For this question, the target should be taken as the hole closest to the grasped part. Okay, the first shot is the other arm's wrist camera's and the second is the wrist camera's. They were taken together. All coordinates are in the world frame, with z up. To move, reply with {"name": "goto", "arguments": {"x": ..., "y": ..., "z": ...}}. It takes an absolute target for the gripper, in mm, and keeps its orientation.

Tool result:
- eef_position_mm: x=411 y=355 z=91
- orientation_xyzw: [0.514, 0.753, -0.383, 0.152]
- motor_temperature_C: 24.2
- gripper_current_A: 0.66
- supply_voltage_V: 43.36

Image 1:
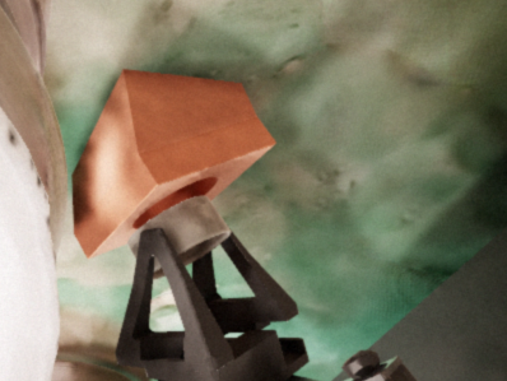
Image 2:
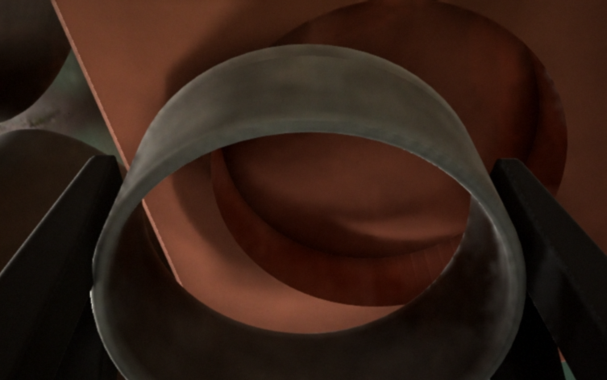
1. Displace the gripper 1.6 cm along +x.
{"name": "goto", "arguments": {"x": 427, "y": 355, "z": 91}}
